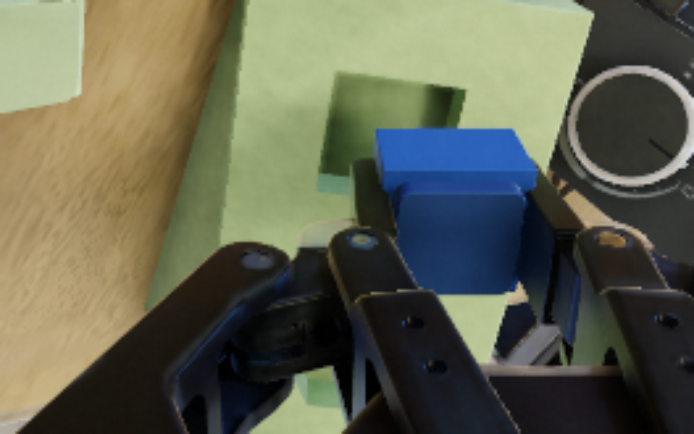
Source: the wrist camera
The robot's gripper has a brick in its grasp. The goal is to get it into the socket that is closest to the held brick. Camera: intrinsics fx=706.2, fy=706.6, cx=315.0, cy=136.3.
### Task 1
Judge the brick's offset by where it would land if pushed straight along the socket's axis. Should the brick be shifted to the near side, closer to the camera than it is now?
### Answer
Yes

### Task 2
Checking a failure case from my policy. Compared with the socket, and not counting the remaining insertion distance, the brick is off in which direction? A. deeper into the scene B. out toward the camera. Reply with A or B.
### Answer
A

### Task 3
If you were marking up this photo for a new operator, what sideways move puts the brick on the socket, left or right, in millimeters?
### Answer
Left, 8.1 mm

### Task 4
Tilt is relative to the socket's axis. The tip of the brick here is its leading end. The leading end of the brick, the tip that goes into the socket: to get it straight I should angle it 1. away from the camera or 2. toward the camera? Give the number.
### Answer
1

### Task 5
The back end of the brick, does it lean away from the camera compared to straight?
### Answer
Yes

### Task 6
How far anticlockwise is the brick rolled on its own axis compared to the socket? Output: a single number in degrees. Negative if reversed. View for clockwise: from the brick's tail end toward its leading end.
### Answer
8

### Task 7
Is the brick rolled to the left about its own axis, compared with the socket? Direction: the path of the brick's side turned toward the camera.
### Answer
Yes

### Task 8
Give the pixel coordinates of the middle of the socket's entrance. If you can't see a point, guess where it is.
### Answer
(389, 141)

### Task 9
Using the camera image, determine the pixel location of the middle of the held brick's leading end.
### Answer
(438, 187)

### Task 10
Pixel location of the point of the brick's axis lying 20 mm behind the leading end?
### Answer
(453, 236)

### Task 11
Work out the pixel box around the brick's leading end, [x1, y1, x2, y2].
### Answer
[369, 127, 513, 243]

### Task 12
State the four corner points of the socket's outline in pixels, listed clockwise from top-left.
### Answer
(335, 70), (467, 89), (438, 207), (315, 191)

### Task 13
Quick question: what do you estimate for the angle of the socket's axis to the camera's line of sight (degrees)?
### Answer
23°

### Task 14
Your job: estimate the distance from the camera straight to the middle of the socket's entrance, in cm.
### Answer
19.5 cm

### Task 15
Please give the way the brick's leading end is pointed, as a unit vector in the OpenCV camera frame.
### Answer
[-0.01, -0.46, 0.89]

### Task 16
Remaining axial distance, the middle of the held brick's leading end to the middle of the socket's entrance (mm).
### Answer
25.7 mm

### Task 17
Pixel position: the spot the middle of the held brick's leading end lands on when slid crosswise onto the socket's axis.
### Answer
(400, 182)

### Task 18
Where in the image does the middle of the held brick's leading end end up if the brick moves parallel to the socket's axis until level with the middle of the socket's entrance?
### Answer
(422, 146)

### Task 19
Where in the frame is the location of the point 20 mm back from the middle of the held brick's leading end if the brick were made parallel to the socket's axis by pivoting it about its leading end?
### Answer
(454, 229)

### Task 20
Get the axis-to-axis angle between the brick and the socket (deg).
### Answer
5°
